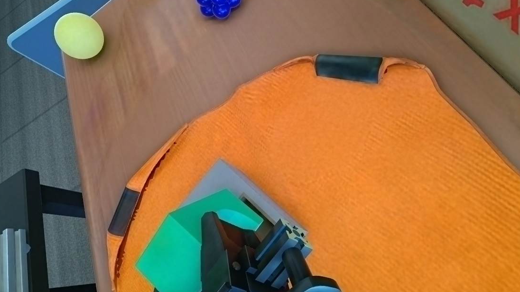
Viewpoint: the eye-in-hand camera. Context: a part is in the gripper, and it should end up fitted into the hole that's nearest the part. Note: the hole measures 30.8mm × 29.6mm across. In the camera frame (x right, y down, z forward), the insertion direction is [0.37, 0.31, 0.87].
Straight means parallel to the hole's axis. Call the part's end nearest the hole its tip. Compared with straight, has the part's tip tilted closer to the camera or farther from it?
Farther from the camera.
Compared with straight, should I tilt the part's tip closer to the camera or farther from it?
Closer to the camera.
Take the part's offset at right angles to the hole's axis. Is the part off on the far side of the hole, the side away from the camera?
Yes
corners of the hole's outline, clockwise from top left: (243, 195), (277, 228), (243, 268), (212, 233)
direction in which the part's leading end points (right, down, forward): [0.34, -0.03, 0.94]
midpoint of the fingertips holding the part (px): (205, 247)
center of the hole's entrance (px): (243, 230)
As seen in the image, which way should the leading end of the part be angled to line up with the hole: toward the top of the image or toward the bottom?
bottom
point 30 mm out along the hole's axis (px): (222, 227)
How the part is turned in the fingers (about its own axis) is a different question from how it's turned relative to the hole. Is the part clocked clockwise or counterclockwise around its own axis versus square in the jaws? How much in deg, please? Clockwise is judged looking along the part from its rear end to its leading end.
1° counterclockwise
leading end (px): (230, 222)
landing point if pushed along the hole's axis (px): (237, 224)
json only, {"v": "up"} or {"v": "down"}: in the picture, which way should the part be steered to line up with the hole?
{"v": "down"}
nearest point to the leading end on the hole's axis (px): (237, 229)
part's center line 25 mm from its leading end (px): (212, 236)
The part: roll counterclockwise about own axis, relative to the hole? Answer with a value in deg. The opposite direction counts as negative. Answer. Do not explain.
0
